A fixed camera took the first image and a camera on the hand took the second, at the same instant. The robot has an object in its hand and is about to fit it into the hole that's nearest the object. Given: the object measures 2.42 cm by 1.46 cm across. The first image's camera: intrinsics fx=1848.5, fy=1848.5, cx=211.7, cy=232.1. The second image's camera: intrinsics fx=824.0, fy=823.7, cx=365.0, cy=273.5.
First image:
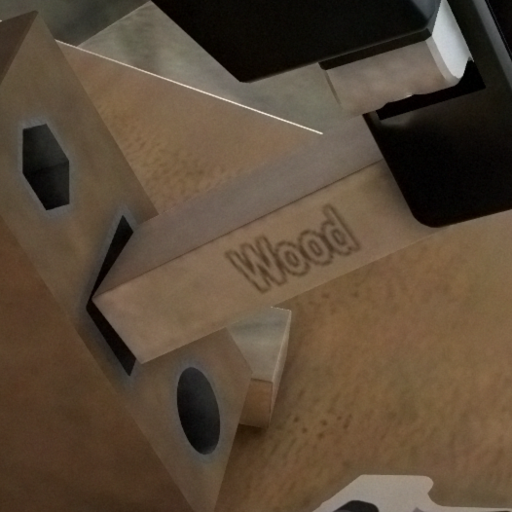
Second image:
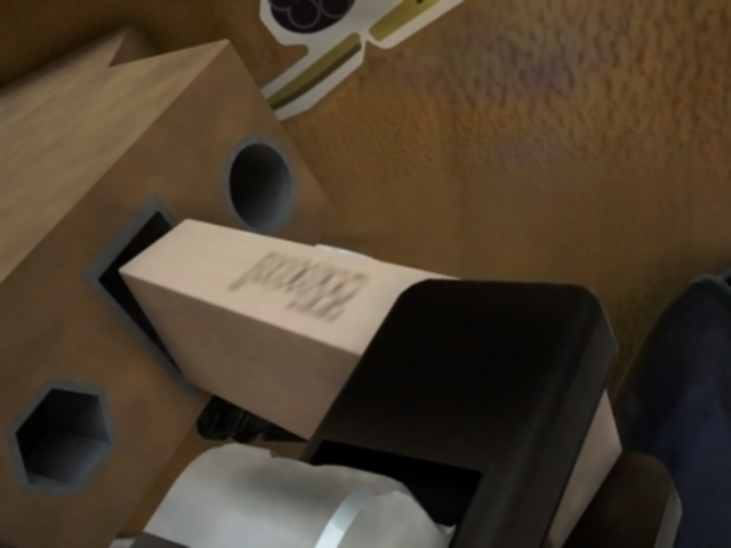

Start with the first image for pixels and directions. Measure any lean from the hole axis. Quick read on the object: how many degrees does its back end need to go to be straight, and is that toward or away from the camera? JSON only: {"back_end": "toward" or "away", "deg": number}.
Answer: {"back_end": "away", "deg": 7}

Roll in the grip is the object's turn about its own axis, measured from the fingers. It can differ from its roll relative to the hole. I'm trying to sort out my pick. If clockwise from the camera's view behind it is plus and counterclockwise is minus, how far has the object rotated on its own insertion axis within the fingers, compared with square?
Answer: 7°

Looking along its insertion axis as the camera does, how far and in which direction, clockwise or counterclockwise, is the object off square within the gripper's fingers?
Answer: It's 7° clockwise off square in the fingers.

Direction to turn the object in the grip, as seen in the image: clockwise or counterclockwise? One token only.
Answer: counterclockwise

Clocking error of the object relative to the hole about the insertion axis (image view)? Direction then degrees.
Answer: CW 8 deg

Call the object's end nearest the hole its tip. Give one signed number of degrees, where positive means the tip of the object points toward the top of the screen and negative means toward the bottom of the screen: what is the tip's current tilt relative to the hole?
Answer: -9
